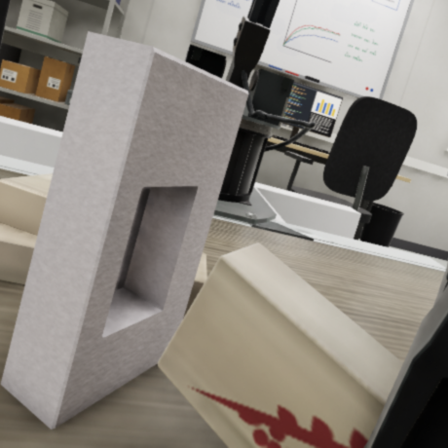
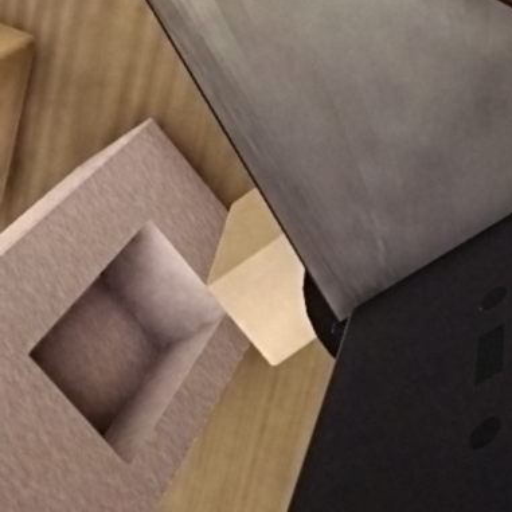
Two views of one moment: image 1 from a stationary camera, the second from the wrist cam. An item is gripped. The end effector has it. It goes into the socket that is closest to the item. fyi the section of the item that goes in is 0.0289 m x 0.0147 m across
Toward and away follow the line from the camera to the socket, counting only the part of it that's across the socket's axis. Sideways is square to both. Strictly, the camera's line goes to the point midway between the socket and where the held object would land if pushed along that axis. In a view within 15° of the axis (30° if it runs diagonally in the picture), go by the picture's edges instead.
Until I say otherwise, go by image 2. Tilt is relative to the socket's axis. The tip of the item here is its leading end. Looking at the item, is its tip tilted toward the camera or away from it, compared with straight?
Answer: toward
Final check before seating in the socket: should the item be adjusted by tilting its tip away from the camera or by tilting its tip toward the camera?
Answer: It should be adjusted by tilting its tip 15.5° away from the camera.
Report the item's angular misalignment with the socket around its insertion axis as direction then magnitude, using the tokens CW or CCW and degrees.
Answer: CCW 2.9
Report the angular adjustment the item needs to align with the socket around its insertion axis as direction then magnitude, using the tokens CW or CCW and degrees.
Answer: CW 2.9
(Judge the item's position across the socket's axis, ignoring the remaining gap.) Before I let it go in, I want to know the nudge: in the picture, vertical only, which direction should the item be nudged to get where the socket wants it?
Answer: Up
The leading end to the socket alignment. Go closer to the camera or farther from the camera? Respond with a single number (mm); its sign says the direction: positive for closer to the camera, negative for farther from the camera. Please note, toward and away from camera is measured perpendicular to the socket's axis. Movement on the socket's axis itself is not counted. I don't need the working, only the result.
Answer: 2.6
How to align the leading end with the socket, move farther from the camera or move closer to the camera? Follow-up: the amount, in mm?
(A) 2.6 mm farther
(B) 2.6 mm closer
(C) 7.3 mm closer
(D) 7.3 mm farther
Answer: B
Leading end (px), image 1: [208, 300]
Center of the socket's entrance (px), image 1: [153, 256]
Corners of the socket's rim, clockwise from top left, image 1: [142, 186], [198, 186], [162, 310], [101, 338]
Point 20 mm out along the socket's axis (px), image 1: [223, 292]
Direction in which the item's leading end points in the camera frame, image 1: [-0.74, -0.55, 0.38]
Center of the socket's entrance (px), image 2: [140, 329]
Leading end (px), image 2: [249, 279]
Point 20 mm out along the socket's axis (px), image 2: [242, 267]
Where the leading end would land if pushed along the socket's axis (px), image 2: [157, 335]
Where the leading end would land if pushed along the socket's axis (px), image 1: [143, 265]
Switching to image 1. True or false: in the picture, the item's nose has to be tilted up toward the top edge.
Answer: False
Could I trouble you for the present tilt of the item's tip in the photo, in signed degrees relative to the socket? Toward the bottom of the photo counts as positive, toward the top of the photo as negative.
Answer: -14.5°
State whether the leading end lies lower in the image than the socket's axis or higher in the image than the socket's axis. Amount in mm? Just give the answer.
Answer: Lower, 2.9 mm
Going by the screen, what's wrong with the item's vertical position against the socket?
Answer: It's low
